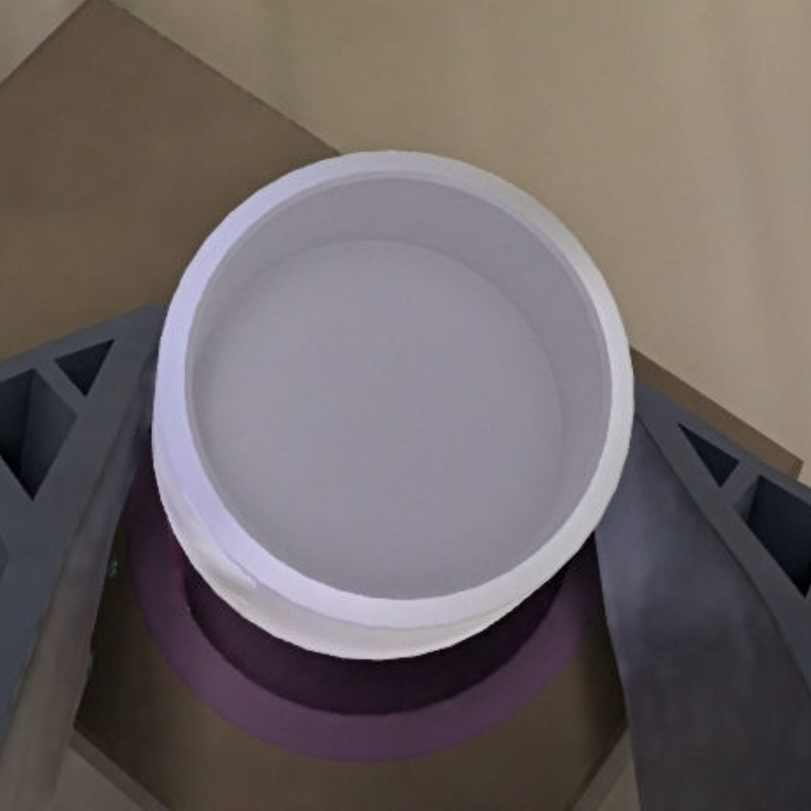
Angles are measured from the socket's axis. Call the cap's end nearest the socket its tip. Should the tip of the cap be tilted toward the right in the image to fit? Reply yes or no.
yes

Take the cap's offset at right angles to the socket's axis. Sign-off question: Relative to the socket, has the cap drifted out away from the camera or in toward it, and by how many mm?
In toward the camera, 3.0 mm

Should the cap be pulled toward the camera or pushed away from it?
pushed

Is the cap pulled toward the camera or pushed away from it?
pulled

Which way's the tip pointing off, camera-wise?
Away from the camera.

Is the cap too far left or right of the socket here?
right
